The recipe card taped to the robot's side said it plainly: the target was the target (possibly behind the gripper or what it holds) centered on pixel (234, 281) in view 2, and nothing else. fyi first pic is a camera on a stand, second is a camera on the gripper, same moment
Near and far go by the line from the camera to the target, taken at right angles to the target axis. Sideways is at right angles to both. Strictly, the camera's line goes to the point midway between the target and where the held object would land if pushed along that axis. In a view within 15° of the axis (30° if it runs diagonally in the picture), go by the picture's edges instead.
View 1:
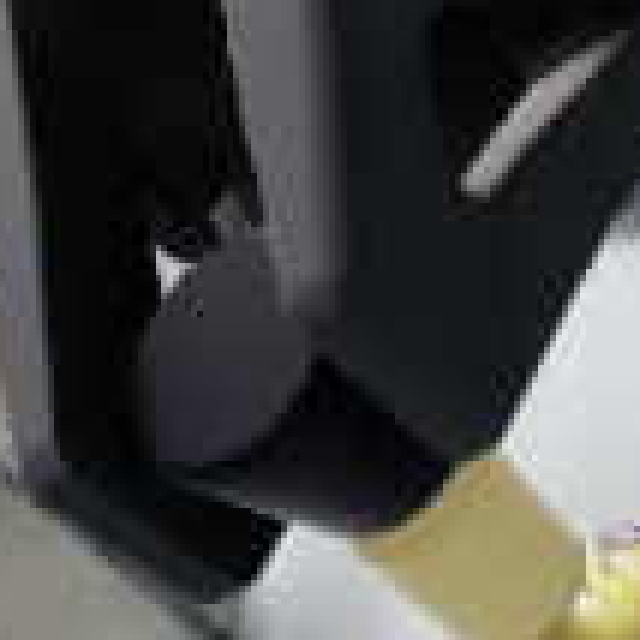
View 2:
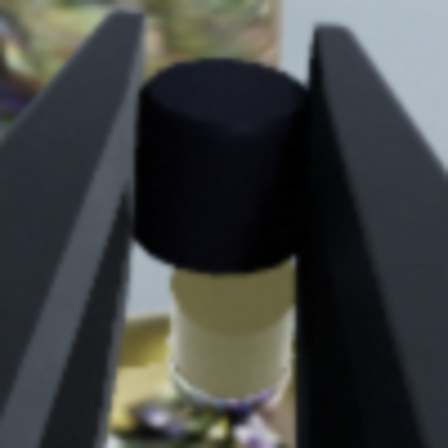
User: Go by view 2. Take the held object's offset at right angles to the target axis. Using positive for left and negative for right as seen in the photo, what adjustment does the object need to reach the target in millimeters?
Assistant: -2 mm
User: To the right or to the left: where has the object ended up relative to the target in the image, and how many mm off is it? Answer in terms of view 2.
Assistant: To the left, 2 mm
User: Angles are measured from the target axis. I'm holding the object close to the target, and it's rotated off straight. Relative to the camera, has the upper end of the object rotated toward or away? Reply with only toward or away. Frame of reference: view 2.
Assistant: away
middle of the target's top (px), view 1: (421, 490)
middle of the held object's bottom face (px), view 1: (380, 420)
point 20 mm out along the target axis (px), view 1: (218, 285)
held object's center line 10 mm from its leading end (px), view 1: (274, 369)
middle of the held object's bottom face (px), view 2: (217, 234)
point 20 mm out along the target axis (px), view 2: (242, 143)
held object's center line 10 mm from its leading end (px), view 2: (224, 132)
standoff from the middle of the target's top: 7 mm
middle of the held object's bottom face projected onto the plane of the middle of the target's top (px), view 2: (216, 277)
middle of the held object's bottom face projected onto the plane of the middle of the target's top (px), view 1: (441, 484)
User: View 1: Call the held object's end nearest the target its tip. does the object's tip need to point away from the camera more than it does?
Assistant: no
